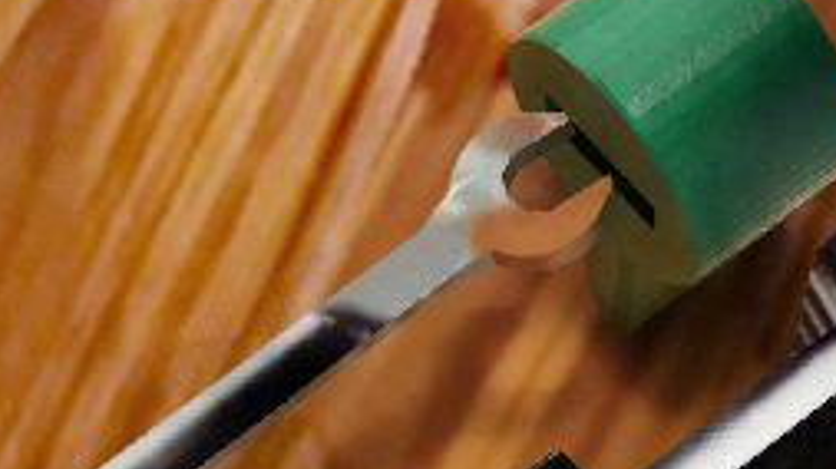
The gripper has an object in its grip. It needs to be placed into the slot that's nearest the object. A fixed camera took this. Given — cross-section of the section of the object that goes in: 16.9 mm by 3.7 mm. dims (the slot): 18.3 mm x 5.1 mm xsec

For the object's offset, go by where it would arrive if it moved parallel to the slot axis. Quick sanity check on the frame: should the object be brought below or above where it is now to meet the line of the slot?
Below
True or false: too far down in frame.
False
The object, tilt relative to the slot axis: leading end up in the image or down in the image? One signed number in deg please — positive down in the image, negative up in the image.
0
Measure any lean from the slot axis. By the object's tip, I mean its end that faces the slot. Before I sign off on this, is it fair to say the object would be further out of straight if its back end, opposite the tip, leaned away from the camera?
Yes
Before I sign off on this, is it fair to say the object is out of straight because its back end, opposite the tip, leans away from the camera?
Yes
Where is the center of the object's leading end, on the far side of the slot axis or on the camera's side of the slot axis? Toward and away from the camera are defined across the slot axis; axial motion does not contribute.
Camera's side
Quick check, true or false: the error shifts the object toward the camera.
True
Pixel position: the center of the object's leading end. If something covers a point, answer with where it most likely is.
(592, 149)
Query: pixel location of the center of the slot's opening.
(600, 162)
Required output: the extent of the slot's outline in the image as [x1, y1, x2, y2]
[545, 93, 655, 231]
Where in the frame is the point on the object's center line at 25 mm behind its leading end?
(402, 287)
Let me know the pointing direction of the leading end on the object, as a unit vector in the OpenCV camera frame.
[0.81, -0.58, 0.11]
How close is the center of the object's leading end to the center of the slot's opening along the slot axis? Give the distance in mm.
1.5 mm
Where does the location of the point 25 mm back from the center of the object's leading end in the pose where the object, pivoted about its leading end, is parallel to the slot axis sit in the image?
(407, 282)
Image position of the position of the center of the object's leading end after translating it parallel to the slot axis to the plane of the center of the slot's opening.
(603, 141)
